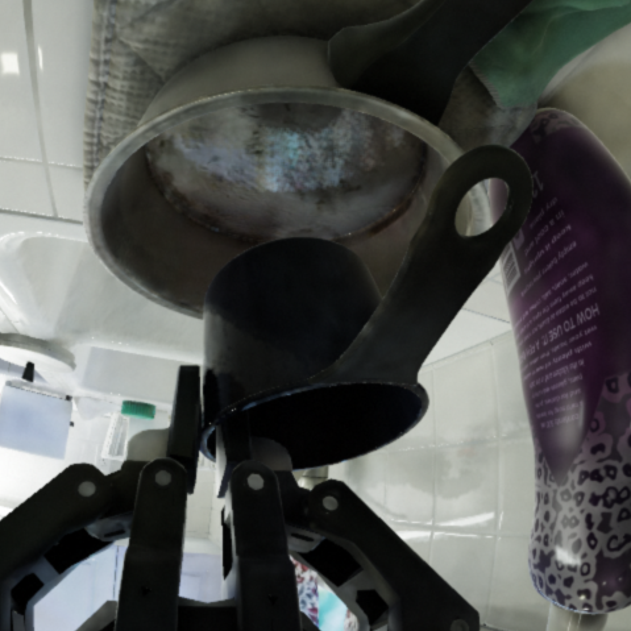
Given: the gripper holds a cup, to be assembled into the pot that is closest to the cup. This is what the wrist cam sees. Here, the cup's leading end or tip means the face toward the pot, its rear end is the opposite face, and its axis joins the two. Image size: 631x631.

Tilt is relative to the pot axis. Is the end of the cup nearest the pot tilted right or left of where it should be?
left
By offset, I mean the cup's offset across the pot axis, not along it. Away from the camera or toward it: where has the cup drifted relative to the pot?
Away from it
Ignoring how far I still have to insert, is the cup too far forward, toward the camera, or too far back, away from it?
It's too far back.
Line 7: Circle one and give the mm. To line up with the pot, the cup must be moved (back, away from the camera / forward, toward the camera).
Forward, toward the camera, 10.4 mm
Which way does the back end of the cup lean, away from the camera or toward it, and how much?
Toward the camera, 16 degrees.
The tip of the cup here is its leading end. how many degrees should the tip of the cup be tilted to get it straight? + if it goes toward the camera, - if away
+16°
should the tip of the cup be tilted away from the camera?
no
